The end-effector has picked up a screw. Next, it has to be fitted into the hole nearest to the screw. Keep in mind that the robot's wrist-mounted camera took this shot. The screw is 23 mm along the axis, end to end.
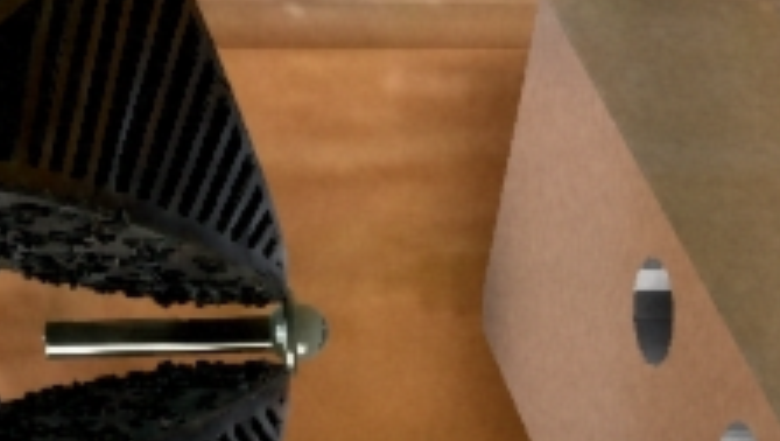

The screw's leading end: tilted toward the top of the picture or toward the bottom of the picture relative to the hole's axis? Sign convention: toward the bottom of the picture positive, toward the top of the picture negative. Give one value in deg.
0
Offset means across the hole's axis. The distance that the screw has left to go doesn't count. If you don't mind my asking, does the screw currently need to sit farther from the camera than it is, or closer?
farther
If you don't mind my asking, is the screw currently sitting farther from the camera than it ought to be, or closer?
closer
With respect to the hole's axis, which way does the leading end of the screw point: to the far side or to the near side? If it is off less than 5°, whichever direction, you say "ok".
Near side
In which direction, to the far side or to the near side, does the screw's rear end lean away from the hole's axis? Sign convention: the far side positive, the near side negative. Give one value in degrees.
12
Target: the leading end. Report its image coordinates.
[328, 330]
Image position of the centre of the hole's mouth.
[653, 311]
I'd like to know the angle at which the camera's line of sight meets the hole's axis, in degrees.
69
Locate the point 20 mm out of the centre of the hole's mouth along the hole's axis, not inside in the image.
[452, 318]
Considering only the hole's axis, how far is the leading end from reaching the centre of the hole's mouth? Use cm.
3.31 cm
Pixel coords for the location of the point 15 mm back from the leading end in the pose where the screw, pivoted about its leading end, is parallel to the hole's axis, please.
[146, 336]
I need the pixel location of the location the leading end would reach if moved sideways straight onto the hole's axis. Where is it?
[308, 322]
